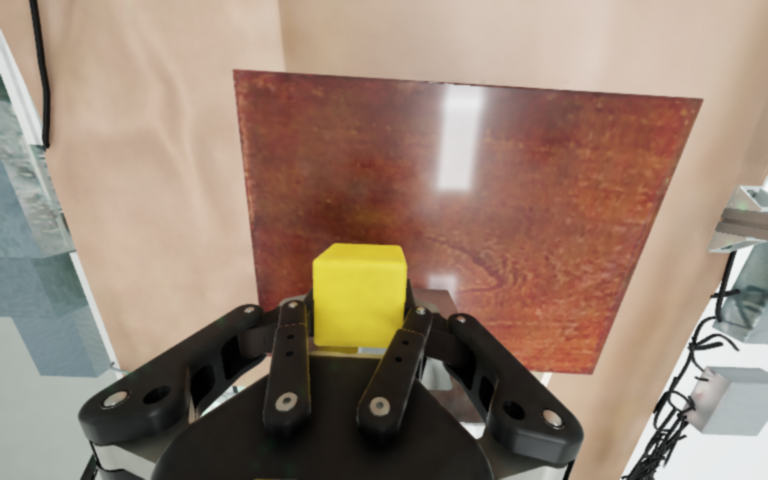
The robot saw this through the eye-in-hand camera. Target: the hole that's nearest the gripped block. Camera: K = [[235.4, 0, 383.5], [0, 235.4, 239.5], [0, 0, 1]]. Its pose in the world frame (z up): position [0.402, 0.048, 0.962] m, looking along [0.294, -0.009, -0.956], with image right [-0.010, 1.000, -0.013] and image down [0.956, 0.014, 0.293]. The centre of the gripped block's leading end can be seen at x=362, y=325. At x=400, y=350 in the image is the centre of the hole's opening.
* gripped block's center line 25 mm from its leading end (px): x=363, y=289
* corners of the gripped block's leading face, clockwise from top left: x=333, y=307, x=398, y=309, x=402, y=350, x=313, y=347
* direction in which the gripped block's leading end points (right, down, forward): [-0.04, 0.99, 0.16]
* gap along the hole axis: 5.9 mm
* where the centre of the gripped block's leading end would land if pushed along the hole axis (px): x=362, y=333
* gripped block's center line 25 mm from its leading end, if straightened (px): x=362, y=292
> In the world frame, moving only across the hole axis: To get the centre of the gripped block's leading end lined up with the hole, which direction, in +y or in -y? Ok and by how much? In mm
+y, 24.7 mm
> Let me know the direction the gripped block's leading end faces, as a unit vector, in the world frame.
[0.99, -0.02, 0.13]
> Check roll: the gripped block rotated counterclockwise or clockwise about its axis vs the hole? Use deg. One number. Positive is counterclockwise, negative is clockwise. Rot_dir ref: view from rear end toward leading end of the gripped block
0
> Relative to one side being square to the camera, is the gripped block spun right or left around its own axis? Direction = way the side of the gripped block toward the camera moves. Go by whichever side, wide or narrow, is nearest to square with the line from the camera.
left
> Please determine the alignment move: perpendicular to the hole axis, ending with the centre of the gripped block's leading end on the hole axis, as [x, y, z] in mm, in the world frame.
[0.7, 24.7, 14.4]
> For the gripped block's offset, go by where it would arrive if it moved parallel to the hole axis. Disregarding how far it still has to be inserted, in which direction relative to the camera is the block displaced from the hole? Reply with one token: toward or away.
away
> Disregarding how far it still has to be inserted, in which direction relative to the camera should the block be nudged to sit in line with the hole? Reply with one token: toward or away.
toward
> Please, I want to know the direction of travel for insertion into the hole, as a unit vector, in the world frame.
[1.00, -0.03, 0.00]
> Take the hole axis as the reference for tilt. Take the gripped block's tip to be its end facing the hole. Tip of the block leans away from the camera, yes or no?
No
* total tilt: 8 degrees
